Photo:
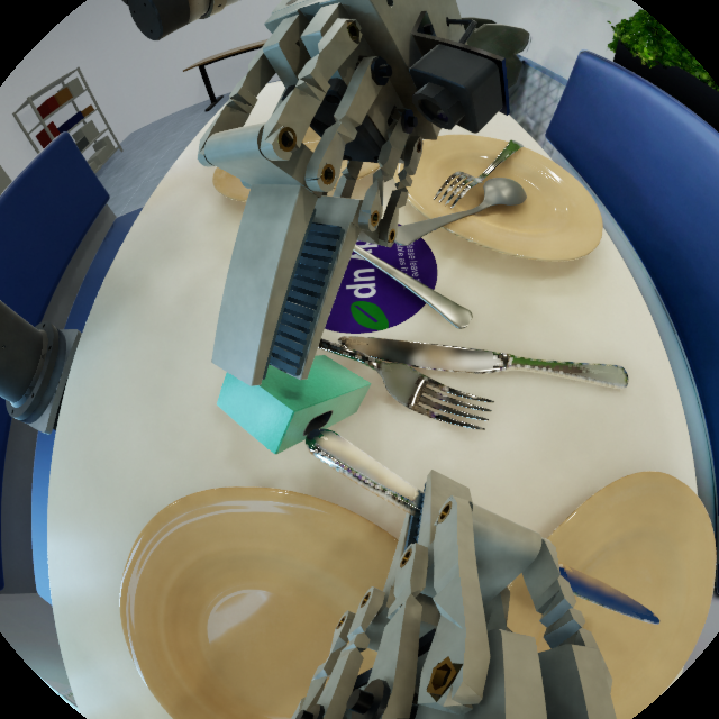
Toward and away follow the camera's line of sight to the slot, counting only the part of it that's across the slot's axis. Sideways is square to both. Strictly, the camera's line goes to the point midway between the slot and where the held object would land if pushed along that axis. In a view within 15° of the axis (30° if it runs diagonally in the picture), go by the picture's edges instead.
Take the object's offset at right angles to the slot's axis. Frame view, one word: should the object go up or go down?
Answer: up
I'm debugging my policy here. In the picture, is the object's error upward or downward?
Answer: Downward
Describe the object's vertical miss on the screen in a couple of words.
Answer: Too far down
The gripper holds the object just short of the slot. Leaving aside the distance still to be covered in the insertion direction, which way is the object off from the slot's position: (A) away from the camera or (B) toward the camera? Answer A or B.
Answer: B
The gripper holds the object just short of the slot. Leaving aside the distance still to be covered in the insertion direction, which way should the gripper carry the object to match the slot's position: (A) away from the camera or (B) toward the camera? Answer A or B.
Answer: A
